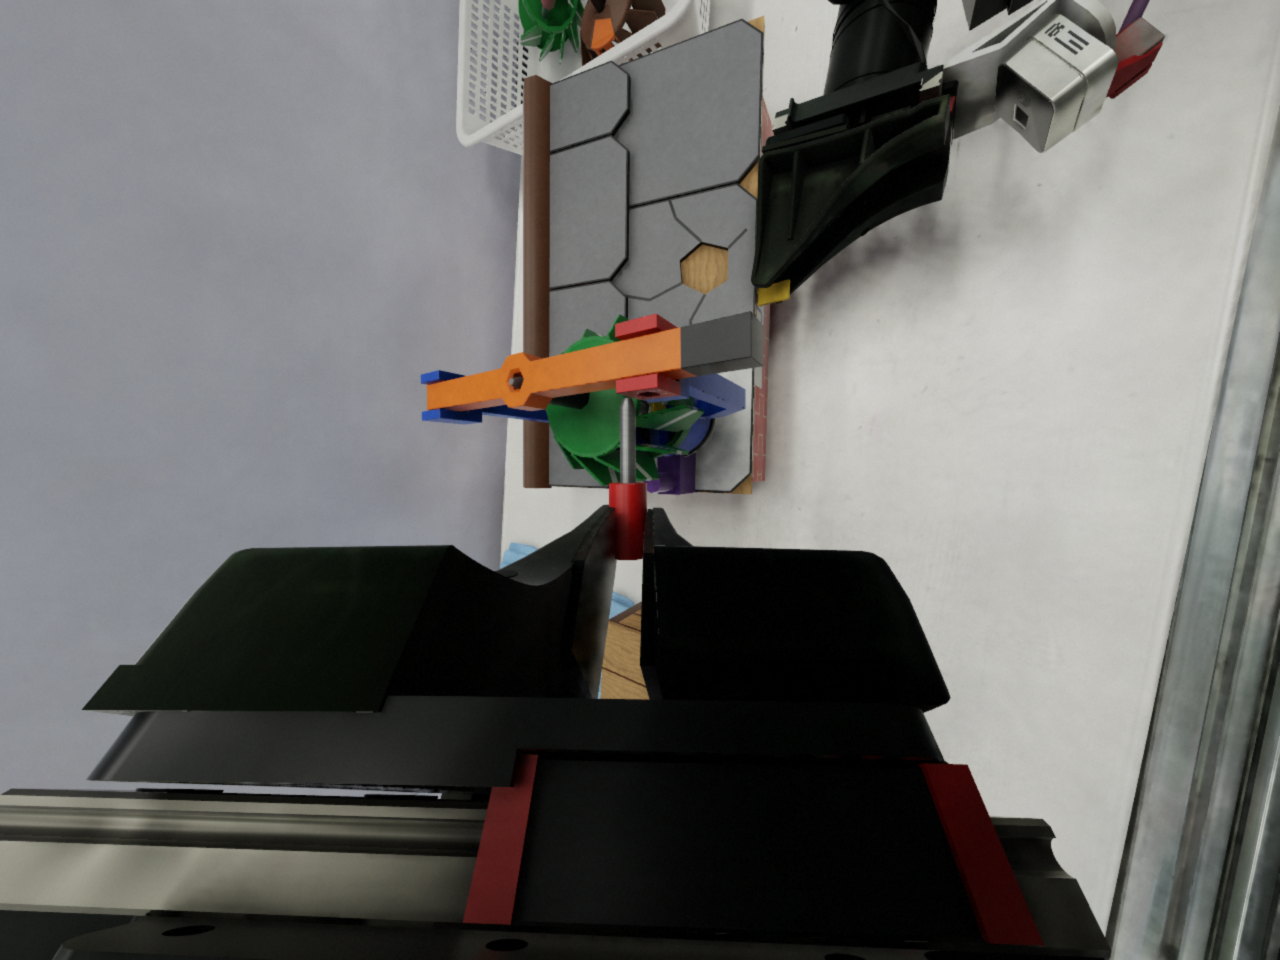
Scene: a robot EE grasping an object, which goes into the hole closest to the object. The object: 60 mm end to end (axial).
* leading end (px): x=627, y=398
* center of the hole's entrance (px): x=648, y=394
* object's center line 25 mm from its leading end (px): x=628, y=464
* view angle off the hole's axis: 80 degrees
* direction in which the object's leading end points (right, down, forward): [-0.01, -1.00, -0.04]
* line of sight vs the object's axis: 80 degrees
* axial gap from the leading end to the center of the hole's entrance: 1.5 mm
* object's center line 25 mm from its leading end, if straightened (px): x=628, y=464
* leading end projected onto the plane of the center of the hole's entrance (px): x=627, y=394
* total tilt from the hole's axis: 0 degrees
